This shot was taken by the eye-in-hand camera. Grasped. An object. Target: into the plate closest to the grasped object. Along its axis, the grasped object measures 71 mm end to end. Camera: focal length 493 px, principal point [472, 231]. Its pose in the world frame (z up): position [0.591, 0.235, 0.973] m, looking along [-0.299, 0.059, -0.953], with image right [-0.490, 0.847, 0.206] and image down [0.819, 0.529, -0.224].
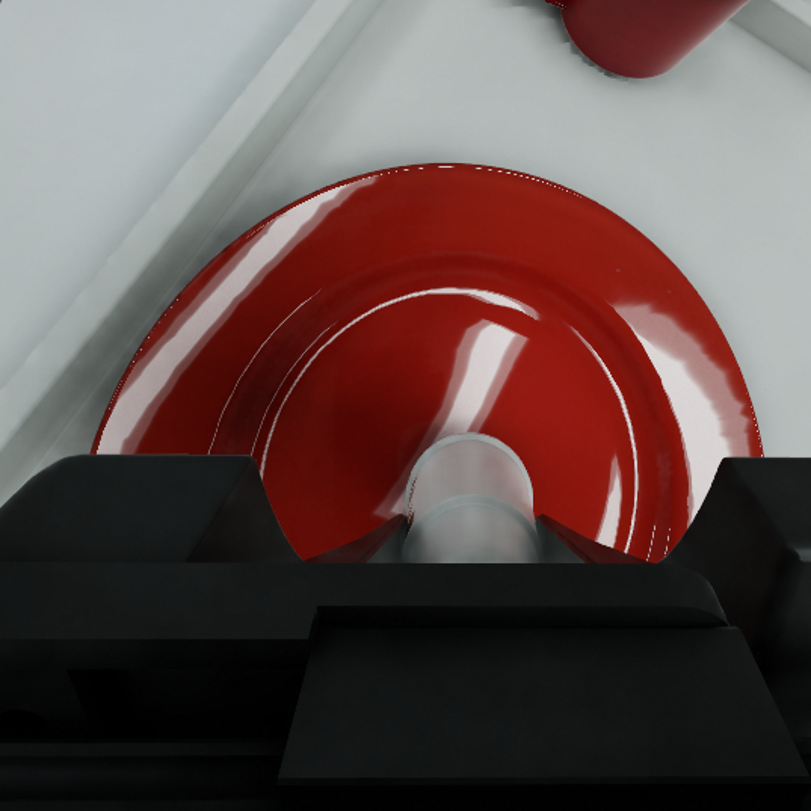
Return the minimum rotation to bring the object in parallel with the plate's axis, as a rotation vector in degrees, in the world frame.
[-6, -10, 0]
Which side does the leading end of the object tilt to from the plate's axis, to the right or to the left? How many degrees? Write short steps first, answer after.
Leading end at [469, 498]
30 mm back along its center line: [471, 539]
If it were straight, that would be at [488, 527]
The difference has a component of 17.4 px to the left
At about 3.26 px/mm, that's 17.4 / 3.26 = 5.3 mm
Its back end leans asin(5.3 / 30) = 10° that way, so its leading end points to the right
Final answer: right, 10°
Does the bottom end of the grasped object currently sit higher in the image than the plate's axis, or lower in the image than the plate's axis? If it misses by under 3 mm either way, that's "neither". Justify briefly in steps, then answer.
Leading end at [469, 498], plate at [468, 507]
Gap along the axis ≈ 8.0 mm
Pushed straight in, it lands at [464, 491]
Its miss has a component of 15.9 px toward the top of the picture
Scale that way ≈ 2.94 px/mm
Offset = 15.9 / 2.94 = 5.4 mm
Final answer: higher
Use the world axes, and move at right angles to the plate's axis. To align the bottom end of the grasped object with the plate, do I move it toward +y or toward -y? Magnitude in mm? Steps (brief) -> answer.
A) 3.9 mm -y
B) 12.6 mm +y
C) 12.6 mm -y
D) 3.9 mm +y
Move to the right ≈ 1.4 mm, along [-0.50, 0.87, 0.00]
Move toward the bottom of the picture ≈ 5.4 mm, along [0.87, 0.50, 0.00]
y: 1.4 × 0.87 + 5.4 × 0.5 = 3.9 mm
Final answer: D
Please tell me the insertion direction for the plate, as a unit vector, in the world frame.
[0.00, 0.00, -1.00]
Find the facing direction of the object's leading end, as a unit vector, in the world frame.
[-0.18, 0.10, -0.98]
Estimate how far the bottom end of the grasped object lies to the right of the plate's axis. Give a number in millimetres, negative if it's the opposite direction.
-1.4
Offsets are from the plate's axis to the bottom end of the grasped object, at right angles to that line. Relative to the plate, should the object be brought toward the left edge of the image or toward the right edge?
It should be brought toward the right edge.
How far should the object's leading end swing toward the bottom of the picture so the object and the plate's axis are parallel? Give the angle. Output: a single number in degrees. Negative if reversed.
6
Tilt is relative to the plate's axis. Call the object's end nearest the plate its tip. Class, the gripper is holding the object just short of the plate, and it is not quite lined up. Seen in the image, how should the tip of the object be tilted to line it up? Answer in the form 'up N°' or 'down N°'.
down 6°
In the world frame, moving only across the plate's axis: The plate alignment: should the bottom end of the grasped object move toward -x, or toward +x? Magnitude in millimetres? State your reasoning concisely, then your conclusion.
Move to the right ≈ 1.4 mm, along [-0.50, 0.87, 0.00]
Move toward the bottom of the picture ≈ 5.4 mm, along [0.87, 0.50, 0.00]
x: 1.4 × -0.5 + 5.4 × 0.87 = 4.0 mm
Final answer: +x, 4.0 mm
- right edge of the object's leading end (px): [532, 498]
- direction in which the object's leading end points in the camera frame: [-0.03, 0.13, 0.99]
